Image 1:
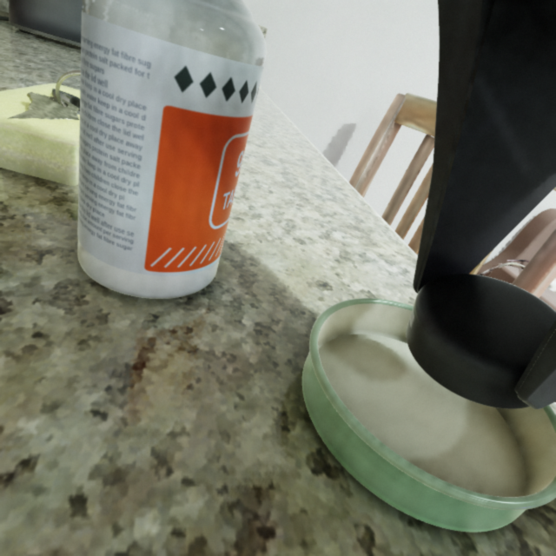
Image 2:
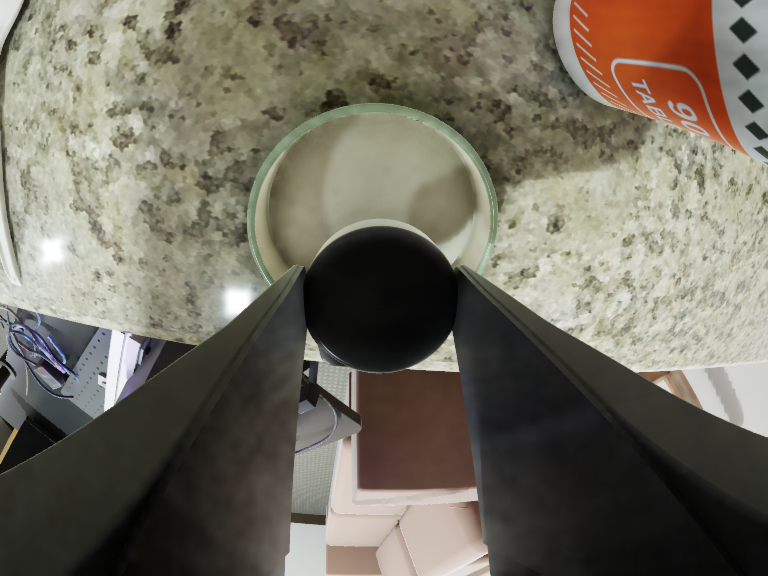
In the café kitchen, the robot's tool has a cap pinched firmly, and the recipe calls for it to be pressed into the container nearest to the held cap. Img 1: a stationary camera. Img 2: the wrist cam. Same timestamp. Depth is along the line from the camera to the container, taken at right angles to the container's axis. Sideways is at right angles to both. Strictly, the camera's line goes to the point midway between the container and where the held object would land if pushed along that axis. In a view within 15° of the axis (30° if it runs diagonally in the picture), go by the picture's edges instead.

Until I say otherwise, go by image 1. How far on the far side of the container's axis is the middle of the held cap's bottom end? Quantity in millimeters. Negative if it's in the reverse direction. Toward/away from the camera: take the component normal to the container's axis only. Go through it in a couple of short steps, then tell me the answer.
Image 1: leading end at [475, 350], container at [434, 374]
Image 2: leading end at [379, 288], container at [374, 236]
Let g be the gap along the axis, d the offset away from image 1's camera, and s the offset to the right in image 1
s ≈ 5.4 mm
In image 1 it looks 12.4 mm out along the axis: 0.85 g + 0.53 d - 0.01 s = 12.4
In image 2 it looks 14.8 mm out along the axis: 0.44 g + 0.81 d + 0.38 s = 14.8
Solving: g = 7.3 mm, d = 11.8 mm
Answer: +11.8

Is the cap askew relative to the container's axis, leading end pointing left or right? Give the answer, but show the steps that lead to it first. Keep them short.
Leading end at [475, 350]
10 mm back along its center line: [488, 325]
If it were straight, that would be at [494, 324]
The difference has a component of 4.0 px left
At about 4.05 px/mm, that's 4.0 / 4.05 = 1.0 mm
Its tail end leans asin(1.0 / 10) = 6° that way, so its leading end points right
Answer: Right

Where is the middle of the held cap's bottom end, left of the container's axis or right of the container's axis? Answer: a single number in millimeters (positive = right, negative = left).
+5.4

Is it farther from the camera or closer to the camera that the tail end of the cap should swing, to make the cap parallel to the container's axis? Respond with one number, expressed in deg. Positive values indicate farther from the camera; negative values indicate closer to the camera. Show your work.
Leading end at [475, 350]
10 mm back along its center line: [488, 325]
If it were straight, that would be at [494, 324]
The difference has a component of 3.1 px closer to the camera
At about 1.41 px/mm, that's 3.1 / 1.41 = 2.2 mm
Its tail end leans asin(2.2 / 10) = 13° that way, so its leading end points farther from the camera
Answer: +13
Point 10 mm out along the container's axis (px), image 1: [451, 348]
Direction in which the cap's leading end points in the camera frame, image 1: [-0.05, 0.80, 0.60]
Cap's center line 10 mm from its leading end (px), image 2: [380, 302]
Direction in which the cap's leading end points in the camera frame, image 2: [-0.04, -0.35, 0.93]
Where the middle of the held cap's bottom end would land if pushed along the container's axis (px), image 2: [378, 274]
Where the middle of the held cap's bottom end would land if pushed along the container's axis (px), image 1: [463, 368]

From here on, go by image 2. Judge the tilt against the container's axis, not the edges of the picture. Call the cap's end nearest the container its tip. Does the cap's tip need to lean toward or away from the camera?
It needs to lean toward the camera.
